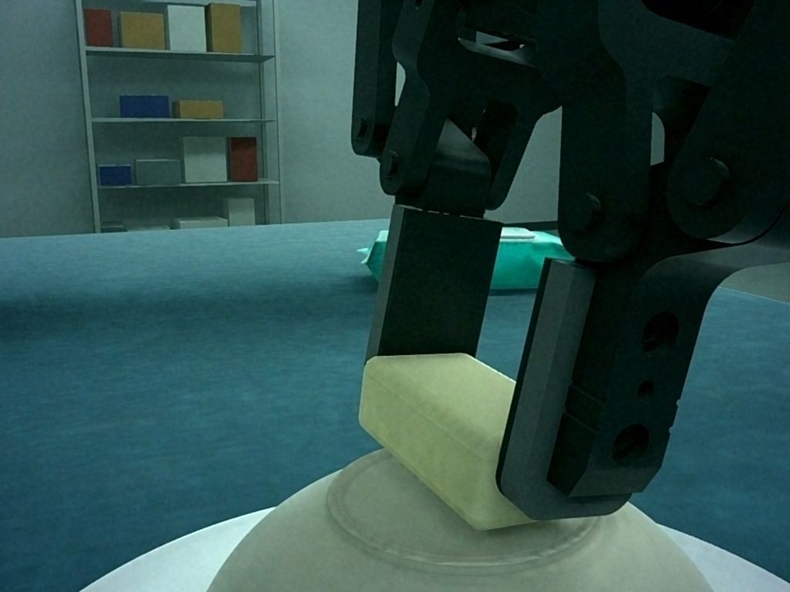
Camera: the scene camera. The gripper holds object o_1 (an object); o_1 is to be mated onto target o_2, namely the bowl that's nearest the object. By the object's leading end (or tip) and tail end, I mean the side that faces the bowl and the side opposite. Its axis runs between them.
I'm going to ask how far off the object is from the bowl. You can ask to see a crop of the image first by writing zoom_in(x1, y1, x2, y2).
zoom_in(270, 132, 730, 592)
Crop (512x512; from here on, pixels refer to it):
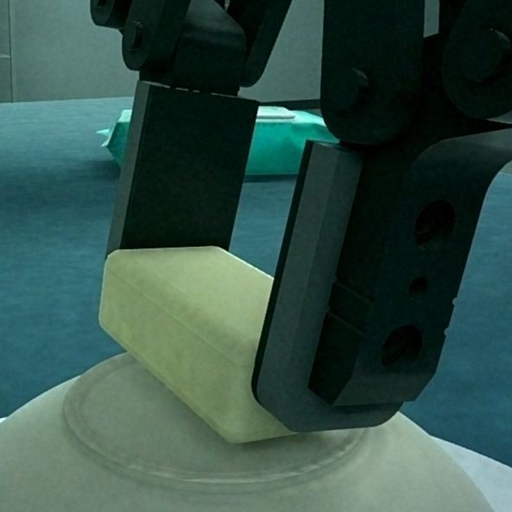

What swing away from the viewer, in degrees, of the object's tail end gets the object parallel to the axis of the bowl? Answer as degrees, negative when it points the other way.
0

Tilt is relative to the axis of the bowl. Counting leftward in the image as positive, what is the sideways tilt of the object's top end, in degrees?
-7°

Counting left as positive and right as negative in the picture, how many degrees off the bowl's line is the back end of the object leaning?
-7°

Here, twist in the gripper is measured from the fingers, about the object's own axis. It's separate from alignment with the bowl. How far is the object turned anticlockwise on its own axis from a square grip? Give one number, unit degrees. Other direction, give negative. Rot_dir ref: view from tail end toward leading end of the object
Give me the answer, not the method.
3

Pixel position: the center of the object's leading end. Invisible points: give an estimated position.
[216, 374]

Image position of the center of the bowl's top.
[214, 403]

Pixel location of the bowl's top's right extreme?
[369, 410]

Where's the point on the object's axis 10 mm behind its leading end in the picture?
[225, 317]

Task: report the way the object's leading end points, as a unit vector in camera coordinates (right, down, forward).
[-0.12, 0.97, 0.22]

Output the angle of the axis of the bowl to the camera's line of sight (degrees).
63

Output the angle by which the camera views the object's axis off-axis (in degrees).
65

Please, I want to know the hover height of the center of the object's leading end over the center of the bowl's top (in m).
0.005

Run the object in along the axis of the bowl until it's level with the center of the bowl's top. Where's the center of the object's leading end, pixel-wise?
[216, 404]
